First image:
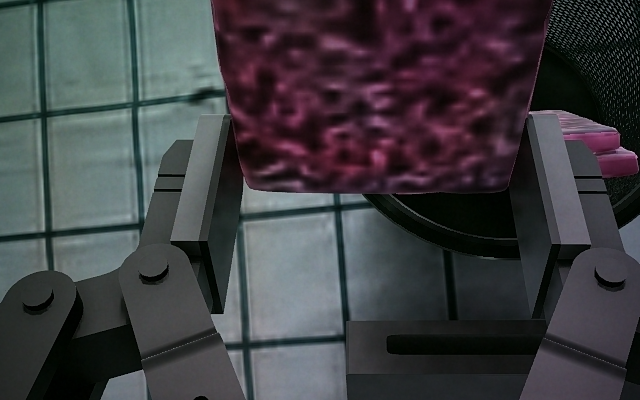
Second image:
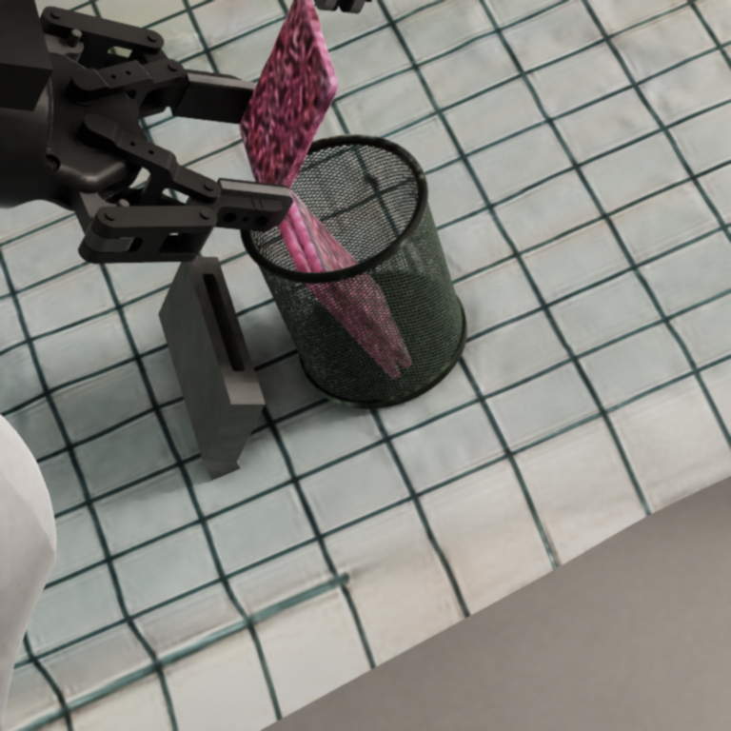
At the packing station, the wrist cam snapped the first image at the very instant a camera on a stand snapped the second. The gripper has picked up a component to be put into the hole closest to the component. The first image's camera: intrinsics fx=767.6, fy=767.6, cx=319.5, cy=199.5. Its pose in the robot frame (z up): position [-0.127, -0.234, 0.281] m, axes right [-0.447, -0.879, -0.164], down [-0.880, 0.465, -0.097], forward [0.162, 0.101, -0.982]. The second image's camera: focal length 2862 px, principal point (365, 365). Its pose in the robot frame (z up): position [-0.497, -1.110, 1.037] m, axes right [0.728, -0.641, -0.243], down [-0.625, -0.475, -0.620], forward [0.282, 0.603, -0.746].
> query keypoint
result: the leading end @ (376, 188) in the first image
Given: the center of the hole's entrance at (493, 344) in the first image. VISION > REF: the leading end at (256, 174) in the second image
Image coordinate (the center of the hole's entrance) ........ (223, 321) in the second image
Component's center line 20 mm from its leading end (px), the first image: (377, 126)
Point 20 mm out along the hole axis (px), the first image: (501, 308)
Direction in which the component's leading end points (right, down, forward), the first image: [0.05, 0.63, 0.78]
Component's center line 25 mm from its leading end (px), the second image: (273, 137)
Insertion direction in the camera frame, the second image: [-0.34, 0.65, 0.68]
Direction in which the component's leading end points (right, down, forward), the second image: [-0.33, 0.64, 0.69]
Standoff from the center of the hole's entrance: 66 mm
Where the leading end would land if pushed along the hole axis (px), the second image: (213, 269)
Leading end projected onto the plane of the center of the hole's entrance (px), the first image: (376, 333)

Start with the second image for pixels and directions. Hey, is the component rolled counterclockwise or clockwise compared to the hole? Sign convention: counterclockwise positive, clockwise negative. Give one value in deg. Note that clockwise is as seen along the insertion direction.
-1

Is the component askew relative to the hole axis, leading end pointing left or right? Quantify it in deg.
0°

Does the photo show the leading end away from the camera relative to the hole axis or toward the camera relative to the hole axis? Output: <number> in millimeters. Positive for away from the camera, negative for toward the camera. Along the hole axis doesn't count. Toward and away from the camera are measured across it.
30

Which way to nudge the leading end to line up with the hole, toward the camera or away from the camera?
Toward

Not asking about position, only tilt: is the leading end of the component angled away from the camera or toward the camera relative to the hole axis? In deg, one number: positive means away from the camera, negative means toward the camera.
1

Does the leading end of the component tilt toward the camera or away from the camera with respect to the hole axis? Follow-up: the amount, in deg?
1° away

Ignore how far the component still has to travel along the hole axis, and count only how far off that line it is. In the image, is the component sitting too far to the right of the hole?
No

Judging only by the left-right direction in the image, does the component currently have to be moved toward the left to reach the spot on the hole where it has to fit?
No

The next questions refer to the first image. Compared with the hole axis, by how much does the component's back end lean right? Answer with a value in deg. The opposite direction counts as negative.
1

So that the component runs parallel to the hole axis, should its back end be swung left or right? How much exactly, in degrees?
1° left
